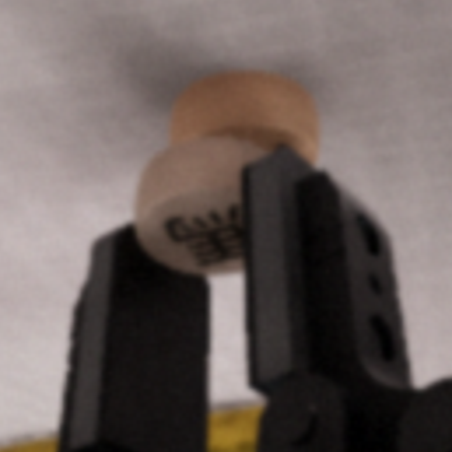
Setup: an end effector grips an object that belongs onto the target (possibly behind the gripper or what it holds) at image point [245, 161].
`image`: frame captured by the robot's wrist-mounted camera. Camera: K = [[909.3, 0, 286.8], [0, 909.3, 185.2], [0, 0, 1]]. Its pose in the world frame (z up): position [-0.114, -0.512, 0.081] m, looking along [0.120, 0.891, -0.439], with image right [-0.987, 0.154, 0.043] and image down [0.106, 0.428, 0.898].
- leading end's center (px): (214,183)
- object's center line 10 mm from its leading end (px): (214,233)
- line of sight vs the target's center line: 62.4°
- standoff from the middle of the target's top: 4.2 mm
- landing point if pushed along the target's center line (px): (214,160)
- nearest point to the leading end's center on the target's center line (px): (246,184)
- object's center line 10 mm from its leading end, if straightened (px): (215,240)
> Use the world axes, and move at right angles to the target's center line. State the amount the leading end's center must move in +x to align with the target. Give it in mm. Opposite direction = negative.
-4.9
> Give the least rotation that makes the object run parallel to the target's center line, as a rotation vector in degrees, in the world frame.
[-12, 2, 0]
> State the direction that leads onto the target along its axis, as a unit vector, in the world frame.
[0.00, 0.00, -1.00]
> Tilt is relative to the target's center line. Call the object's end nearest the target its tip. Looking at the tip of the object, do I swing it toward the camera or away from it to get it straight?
Toward
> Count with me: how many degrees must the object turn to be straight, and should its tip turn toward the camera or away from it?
11.8 degrees, toward the camera.
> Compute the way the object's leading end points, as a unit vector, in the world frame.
[0.04, 0.20, -0.98]
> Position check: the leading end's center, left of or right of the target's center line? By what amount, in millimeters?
5.1 mm left
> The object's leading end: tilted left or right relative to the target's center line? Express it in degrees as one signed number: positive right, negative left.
+0.3
